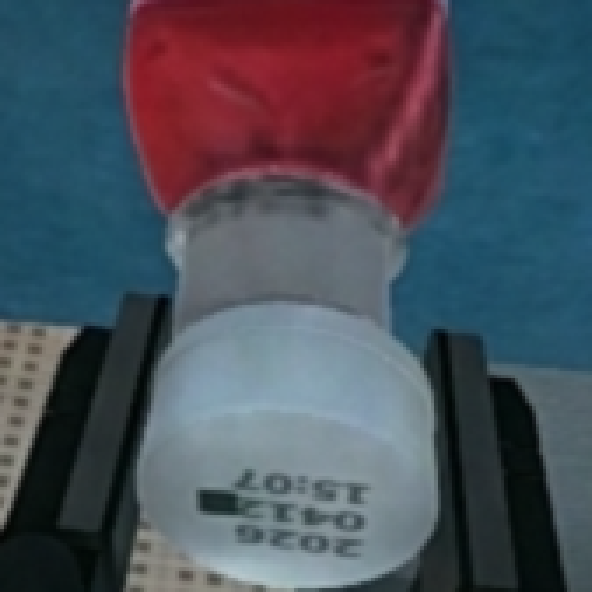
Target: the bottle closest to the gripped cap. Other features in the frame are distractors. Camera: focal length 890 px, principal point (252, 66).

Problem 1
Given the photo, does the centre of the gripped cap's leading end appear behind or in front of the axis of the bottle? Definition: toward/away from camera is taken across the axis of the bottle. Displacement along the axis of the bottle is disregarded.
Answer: In front
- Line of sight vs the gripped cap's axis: 52.5 degrees
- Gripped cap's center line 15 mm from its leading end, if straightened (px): (286, 510)
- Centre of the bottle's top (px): (280, 346)
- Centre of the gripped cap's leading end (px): (291, 399)
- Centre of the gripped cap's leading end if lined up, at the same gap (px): (276, 405)
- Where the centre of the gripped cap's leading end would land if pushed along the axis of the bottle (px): (294, 340)
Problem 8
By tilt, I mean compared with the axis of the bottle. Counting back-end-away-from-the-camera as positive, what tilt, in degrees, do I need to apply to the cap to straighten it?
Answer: 15.4 degrees
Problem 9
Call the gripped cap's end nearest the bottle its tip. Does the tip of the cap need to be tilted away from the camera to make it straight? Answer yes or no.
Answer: no
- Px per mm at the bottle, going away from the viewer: 2.9
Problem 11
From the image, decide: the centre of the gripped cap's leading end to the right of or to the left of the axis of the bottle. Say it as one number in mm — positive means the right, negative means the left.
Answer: +2
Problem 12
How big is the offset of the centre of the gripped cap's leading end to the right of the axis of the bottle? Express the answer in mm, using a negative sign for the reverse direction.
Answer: +2
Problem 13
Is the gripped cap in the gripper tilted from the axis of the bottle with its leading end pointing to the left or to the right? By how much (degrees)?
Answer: Right, 1.3 degrees
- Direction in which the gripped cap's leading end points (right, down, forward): [0.10, -0.53, 0.84]
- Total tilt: 15.4 degrees
